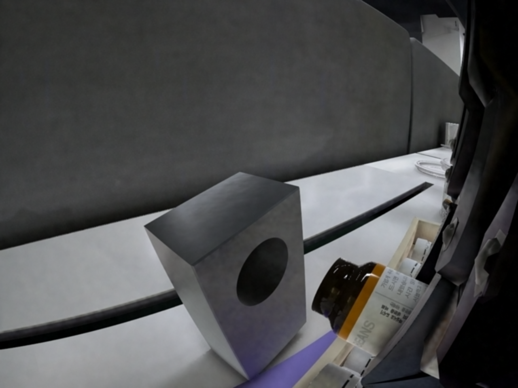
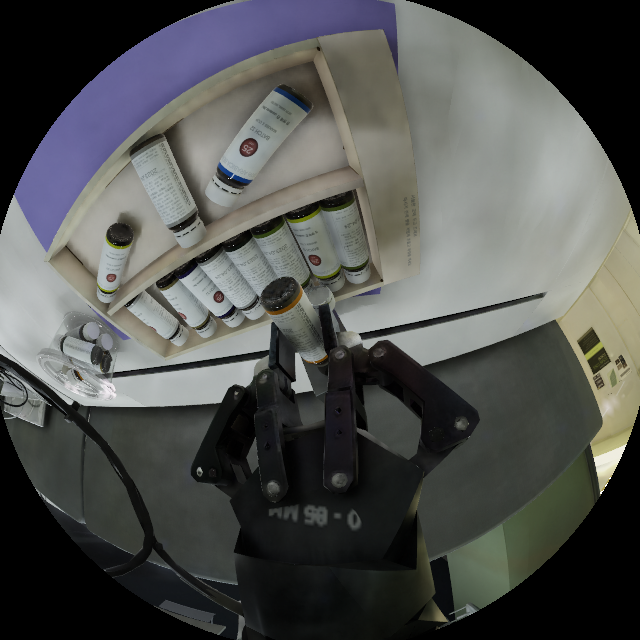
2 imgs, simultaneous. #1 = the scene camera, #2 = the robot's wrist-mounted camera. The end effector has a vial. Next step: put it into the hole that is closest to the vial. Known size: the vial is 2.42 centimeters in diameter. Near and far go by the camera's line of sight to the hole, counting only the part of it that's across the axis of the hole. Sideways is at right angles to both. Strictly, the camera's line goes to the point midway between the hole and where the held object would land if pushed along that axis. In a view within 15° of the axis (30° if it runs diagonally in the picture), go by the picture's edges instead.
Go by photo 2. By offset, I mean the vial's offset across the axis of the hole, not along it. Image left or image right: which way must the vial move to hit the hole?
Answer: Image right
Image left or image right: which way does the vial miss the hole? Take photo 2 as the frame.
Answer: Image left
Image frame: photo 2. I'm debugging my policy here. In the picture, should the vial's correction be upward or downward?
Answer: Upward
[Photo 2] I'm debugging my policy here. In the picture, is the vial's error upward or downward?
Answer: Downward
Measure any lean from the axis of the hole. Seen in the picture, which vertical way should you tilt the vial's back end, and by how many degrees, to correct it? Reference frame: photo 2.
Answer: Down, 5.8°
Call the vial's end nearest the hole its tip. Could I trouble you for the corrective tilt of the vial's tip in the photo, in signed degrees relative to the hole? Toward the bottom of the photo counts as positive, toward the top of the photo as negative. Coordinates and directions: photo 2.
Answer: -5.8°
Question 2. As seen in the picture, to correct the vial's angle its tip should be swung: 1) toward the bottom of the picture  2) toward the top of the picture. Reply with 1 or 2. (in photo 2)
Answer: 2
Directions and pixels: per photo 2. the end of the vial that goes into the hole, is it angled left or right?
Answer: right
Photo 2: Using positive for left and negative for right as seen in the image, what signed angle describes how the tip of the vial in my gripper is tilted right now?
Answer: -2.8°
